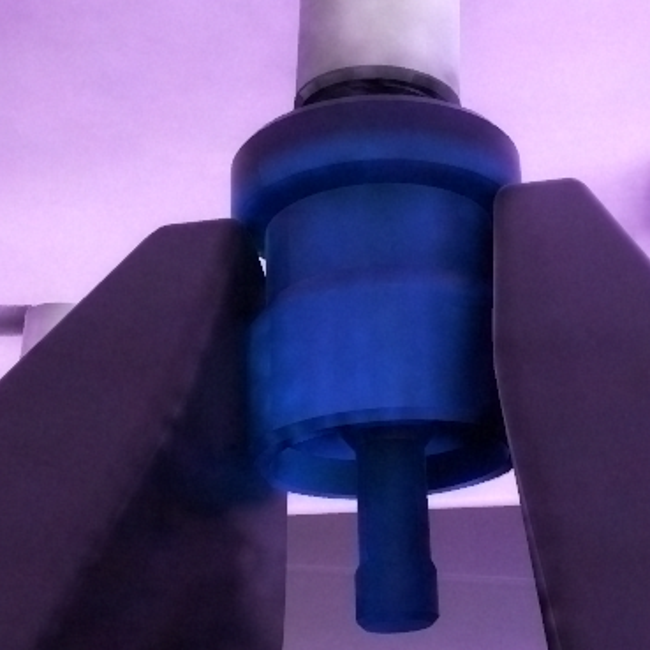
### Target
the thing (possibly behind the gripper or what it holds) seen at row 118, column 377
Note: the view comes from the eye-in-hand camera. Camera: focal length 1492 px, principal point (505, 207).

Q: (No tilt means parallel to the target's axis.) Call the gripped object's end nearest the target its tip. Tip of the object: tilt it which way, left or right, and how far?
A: 3° to the right

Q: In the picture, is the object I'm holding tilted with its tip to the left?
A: Yes

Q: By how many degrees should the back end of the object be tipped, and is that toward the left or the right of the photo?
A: 3°, toward the left.

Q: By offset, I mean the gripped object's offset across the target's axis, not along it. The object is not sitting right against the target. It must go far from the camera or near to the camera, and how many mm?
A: Far from the camera, by 1.8 mm.

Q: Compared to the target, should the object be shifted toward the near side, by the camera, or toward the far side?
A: Toward the far side, 1.8 mm.
